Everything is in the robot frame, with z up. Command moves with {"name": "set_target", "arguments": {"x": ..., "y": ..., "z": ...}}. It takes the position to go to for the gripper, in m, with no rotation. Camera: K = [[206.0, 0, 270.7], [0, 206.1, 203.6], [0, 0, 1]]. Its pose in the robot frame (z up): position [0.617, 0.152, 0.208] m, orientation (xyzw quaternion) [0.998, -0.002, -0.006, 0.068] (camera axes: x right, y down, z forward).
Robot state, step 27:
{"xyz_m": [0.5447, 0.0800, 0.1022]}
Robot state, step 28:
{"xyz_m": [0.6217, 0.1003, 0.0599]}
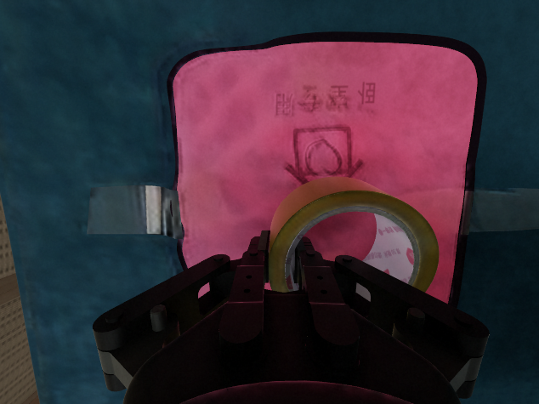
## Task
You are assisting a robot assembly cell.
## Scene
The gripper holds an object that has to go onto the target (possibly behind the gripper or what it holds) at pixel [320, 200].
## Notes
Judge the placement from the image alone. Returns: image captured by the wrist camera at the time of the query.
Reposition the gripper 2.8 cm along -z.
{"name": "set_target", "arguments": {"x": 0.6217, "y": 0.1003, "z": 0.0319}}
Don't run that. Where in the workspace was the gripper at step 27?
[0.5447, 0.0800, 0.1022]
